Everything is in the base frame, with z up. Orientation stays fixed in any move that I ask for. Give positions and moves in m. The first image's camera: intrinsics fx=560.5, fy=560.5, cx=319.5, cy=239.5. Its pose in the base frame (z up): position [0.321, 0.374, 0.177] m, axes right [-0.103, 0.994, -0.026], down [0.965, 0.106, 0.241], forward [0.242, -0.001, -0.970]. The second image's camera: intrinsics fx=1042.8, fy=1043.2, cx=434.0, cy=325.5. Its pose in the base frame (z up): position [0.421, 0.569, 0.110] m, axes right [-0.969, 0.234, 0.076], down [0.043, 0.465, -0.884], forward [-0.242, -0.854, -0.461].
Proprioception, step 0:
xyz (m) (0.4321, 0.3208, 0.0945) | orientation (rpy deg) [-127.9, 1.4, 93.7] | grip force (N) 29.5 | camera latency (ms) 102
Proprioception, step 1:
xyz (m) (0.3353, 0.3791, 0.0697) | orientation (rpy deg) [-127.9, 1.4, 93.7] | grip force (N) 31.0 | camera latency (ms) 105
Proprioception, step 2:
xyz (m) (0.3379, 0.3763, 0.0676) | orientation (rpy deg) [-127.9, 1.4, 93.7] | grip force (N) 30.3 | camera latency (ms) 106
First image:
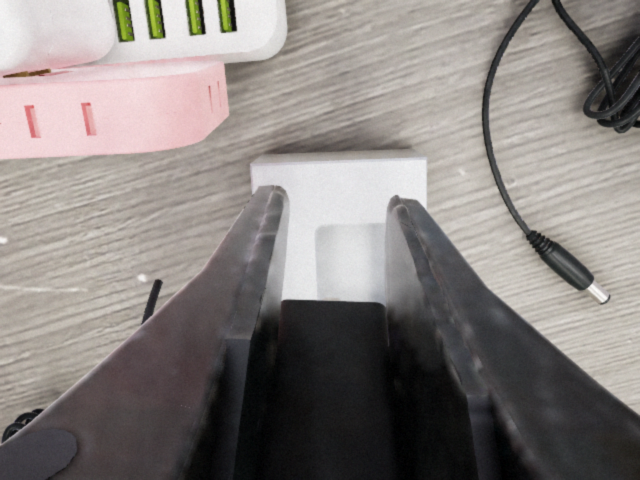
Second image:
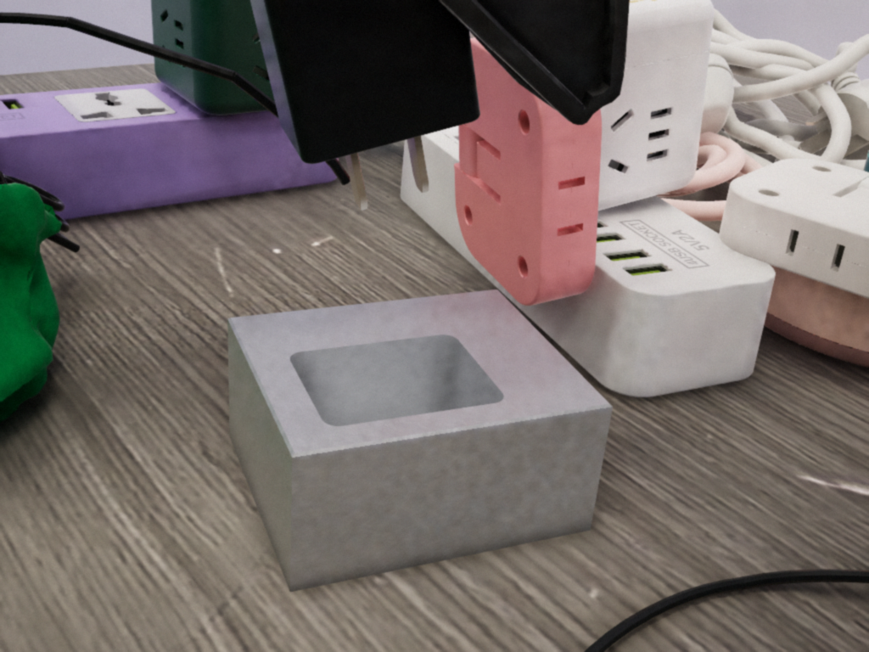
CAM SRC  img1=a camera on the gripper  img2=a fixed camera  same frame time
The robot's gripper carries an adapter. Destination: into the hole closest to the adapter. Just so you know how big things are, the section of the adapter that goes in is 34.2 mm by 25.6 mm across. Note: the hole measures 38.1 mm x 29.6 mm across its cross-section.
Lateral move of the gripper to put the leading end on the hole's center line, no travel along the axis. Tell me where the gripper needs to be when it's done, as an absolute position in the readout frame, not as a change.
(0.3373, 0.3860, 0.0676)
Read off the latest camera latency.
106 ms
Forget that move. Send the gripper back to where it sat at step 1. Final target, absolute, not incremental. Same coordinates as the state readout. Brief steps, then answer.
Now at (0.3379, 0.3763, 0.0676)
Move by (-0.0026, 0.0028, 0.0021)
x: 0.3379 - 0.0026 = 0.3353
y: 0.3763 + 0.0028 = 0.3791
z: 0.0676 + 0.0021 = 0.0697
Final answer: (0.3353, 0.3791, 0.0697)
